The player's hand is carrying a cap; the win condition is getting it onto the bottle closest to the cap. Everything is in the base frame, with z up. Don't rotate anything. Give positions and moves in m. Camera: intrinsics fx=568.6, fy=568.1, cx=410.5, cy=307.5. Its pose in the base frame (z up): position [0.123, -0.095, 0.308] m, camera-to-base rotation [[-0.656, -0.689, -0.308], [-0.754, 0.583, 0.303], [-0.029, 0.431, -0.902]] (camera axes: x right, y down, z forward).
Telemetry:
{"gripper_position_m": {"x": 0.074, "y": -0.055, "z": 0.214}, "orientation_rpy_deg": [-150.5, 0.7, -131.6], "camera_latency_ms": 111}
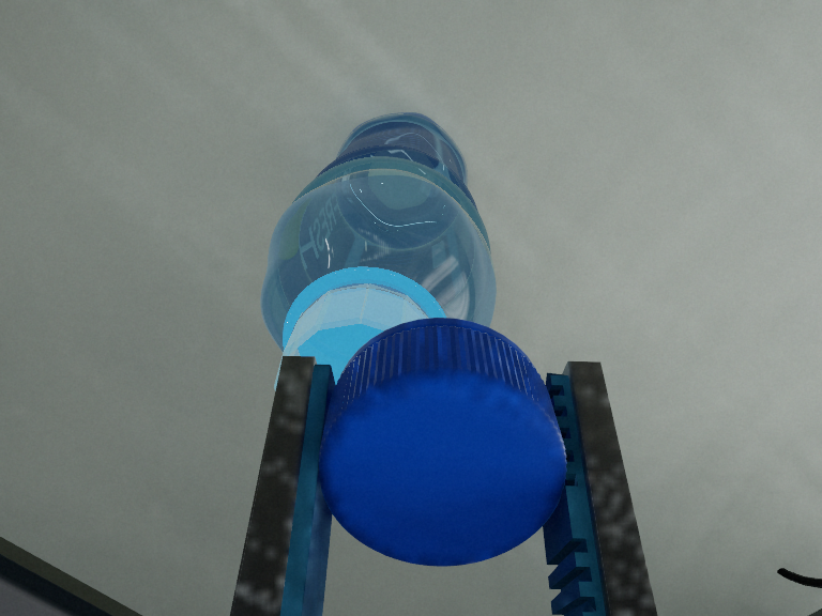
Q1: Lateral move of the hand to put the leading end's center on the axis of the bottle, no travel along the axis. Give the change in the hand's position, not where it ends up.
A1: {"x": 0.009, "y": 0.015, "z": 0.000}
